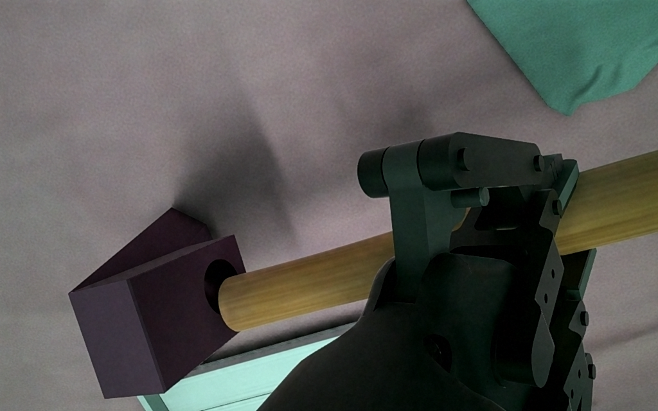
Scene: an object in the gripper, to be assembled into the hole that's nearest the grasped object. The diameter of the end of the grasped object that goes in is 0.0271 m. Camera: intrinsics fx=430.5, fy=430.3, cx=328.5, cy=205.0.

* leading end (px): (232, 304)
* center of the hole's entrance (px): (223, 286)
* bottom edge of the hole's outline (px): (227, 315)
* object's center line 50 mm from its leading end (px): (324, 280)
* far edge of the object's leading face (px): (246, 301)
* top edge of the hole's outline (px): (219, 258)
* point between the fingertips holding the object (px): (555, 213)
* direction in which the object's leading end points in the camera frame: [-0.91, 0.29, 0.28]
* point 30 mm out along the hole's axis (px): (273, 276)
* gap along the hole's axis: 4 mm
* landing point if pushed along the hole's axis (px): (225, 306)

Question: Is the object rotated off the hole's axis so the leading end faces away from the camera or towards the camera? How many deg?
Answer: towards, 6°

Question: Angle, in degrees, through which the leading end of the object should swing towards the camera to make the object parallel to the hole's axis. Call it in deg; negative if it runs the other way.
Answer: -6

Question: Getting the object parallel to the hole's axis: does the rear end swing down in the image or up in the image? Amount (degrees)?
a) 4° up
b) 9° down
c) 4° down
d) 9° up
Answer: c

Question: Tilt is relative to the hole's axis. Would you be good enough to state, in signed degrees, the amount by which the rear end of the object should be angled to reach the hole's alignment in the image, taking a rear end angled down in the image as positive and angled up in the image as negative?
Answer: +4°

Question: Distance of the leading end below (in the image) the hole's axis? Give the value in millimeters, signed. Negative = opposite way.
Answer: 10

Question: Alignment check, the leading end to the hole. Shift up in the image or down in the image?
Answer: up
